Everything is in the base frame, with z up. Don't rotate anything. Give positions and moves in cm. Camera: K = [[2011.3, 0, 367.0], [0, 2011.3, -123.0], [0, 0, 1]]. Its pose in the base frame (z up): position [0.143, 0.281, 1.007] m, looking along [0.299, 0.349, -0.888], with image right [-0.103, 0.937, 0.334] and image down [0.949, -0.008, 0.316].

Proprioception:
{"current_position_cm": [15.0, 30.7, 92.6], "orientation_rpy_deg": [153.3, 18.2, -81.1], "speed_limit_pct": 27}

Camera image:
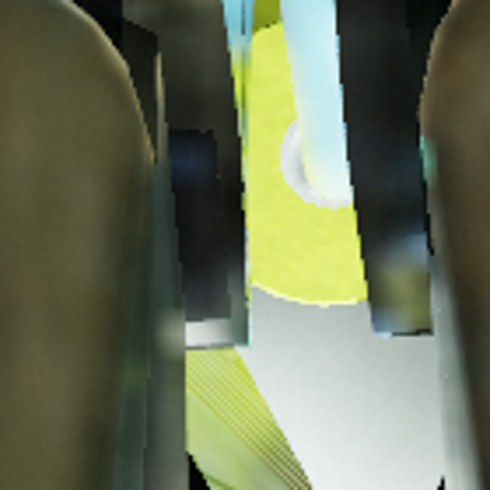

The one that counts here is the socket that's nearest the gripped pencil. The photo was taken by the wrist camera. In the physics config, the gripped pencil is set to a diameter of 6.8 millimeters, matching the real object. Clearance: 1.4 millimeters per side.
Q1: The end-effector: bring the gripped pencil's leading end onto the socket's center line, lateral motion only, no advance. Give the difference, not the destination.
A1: [-0.2, 0.2, 0.0]

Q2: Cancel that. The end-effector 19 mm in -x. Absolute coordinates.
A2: [13.1, 30.7, 92.6]
